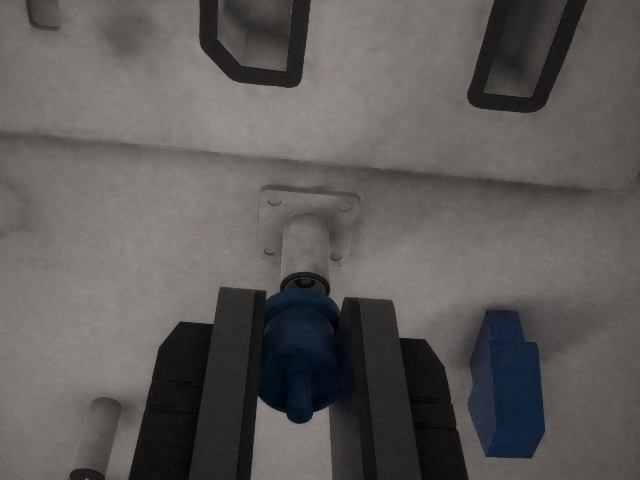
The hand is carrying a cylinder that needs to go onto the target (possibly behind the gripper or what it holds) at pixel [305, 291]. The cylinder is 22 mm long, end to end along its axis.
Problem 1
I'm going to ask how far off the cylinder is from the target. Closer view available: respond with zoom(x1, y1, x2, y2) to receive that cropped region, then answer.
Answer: zoom(150, 210, 410, 470)
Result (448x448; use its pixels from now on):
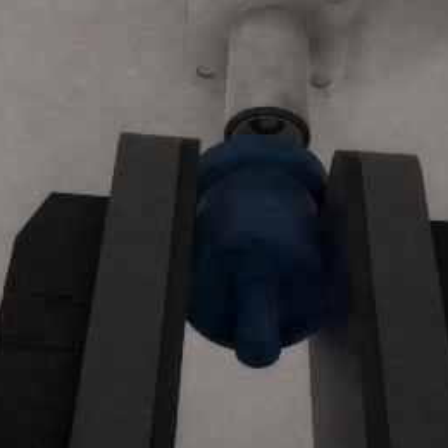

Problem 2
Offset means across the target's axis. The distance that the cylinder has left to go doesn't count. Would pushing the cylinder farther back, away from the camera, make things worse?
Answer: Yes

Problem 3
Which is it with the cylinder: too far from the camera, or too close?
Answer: Too far from the camera, 2.9 mm.

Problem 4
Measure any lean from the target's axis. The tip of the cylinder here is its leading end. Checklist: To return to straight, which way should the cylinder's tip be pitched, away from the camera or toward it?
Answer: The tip should be pitched 14° toward the camera.

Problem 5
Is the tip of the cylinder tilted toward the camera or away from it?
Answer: away

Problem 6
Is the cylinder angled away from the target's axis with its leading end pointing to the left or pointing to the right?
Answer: Left
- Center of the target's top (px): (267, 140)
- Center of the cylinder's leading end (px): (255, 192)
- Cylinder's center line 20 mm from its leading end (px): (258, 335)
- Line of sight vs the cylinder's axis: 35°
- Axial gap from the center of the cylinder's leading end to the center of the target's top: 4.2 mm
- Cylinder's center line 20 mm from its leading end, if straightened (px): (250, 374)
